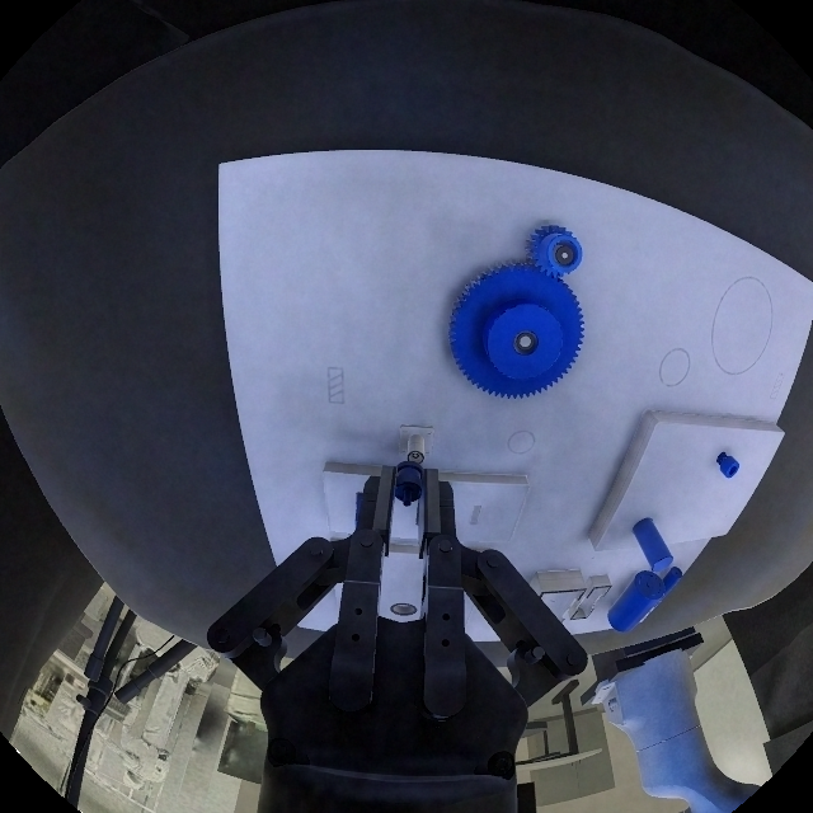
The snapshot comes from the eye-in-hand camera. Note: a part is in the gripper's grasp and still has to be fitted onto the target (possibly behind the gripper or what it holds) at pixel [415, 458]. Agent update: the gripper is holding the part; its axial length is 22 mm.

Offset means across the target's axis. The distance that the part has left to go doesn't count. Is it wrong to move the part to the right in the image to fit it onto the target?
No
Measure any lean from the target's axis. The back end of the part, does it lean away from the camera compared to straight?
Yes
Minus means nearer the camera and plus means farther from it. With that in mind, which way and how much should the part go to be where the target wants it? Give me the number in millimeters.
-6.7 mm
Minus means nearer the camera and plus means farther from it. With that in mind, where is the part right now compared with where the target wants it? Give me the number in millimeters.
+6.7 mm
